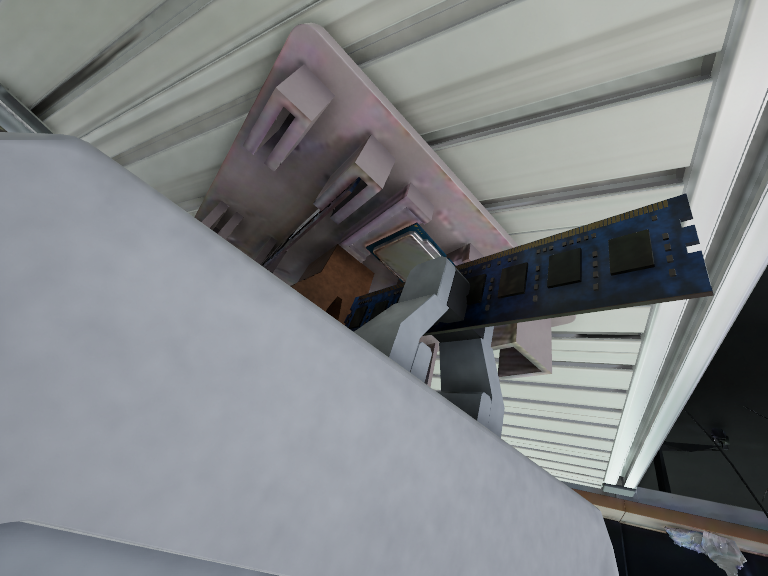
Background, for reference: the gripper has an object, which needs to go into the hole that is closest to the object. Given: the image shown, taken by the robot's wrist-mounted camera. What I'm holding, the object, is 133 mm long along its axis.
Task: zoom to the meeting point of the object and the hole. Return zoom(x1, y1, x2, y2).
zoom(200, 80, 560, 440)
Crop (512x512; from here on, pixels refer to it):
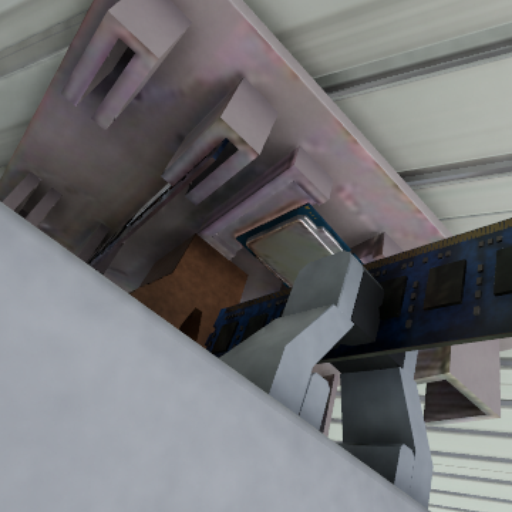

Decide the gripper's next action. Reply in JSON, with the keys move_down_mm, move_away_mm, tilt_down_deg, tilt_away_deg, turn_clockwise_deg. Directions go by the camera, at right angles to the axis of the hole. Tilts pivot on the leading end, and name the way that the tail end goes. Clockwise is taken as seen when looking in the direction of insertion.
{"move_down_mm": -3.0, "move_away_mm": 3.8, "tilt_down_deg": -5, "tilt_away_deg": 2, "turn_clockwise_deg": 0}
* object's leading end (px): (206, 343)
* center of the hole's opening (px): (183, 345)
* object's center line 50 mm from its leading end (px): (309, 319)
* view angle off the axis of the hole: 35°

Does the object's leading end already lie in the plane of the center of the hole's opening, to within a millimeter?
no
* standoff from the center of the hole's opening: 19.5 mm
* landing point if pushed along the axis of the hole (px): (178, 355)
